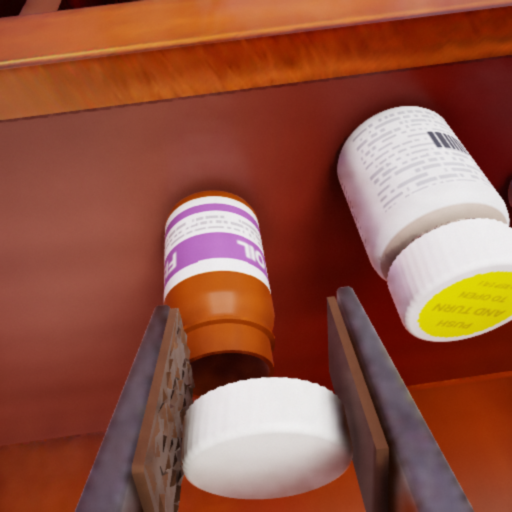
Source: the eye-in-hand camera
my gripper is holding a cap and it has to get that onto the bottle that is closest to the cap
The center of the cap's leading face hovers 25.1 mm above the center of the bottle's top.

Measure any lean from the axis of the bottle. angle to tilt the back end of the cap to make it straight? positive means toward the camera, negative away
-4.7°
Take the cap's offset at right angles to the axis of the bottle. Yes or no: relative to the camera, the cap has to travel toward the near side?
No
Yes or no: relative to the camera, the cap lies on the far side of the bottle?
No
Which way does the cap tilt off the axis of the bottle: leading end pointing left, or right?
Right
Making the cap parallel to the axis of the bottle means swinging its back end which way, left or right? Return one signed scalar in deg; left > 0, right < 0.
-3.3
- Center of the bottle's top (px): [224, 376]
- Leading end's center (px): [264, 421]
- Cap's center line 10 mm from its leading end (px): [267, 465]
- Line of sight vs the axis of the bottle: 62.5 degrees
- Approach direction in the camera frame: [-0.12, -0.74, 0.67]
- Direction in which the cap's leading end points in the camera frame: [-0.06, -0.68, 0.73]
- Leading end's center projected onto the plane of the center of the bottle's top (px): [251, 328]
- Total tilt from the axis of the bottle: 5.8 degrees
